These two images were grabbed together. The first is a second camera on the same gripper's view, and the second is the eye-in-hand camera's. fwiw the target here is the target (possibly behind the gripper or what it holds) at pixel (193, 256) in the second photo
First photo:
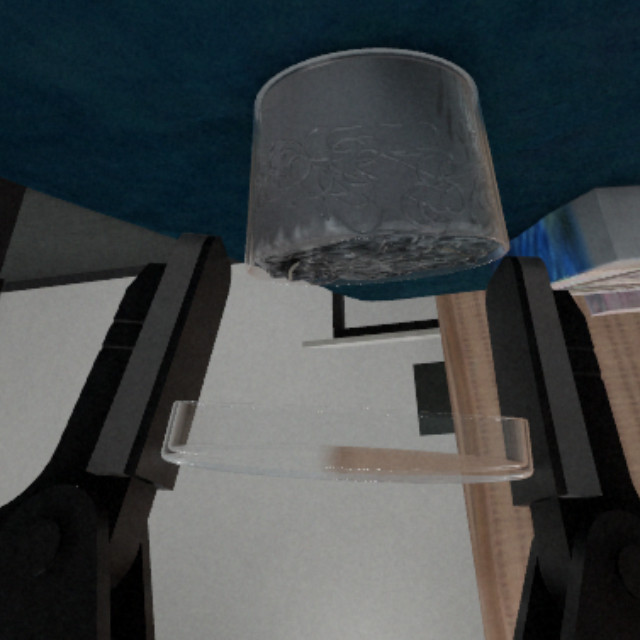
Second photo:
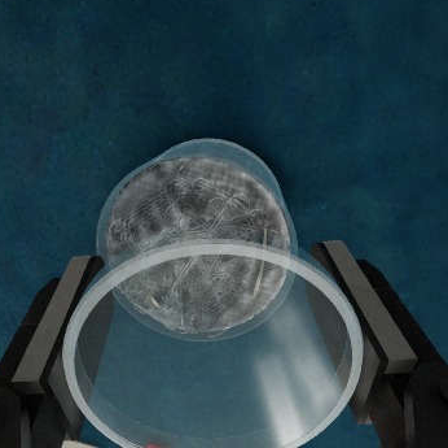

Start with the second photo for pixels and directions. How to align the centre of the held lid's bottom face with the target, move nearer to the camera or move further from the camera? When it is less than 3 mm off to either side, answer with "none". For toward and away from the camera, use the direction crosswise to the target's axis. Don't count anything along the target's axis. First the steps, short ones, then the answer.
The second photo: leading end at (212, 348), target at (193, 256)
The first photo: leading end at (352, 411), target at (379, 267)
Let g be the gap along the axis, d the offset away from the second photo's camera, and s the offset to the right in the second photo
s ≈ 9.8 mm
In the second photo it looks 17.1 mm out along the axis: 0.45 g + 0.89 d - 0.1 s = 17.1
In the first photo it looks 23.3 mm out along the axis: 0.99 g - 0.15 d - 0.05 s = 23.3
Solving: g = 25.2 mm, d = 7.6 mm
Final answer: nearer
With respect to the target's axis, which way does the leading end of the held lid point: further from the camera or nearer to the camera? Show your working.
If it were straight, the held lid would be seen about 40° from end-on
It's seen about 44° from end-on
Its rear end leans 44 - 40 = 4° further from the camera, so its leading end points nearer to the camera
Final answer: nearer
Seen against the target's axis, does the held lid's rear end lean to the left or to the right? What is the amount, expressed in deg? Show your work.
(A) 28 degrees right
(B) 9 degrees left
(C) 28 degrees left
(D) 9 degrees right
Leading end at (212, 348)
10 mm back along its center line: (214, 387)
If it were straight, that would be at (206, 384)
The difference has a component of 8.0 px to the right
At about 5.29 px/mm, that's 8.0 / 5.29 = 1.5 mm
Its rear end leans asin(1.5 / 10) = 9° that way, so its leading end points to the left
Final answer: D
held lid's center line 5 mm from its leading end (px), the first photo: (350, 446)
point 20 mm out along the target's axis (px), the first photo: (387, 371)
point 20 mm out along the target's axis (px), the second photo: (179, 294)
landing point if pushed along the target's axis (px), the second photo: (220, 288)
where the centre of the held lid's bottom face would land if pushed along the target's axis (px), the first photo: (346, 261)
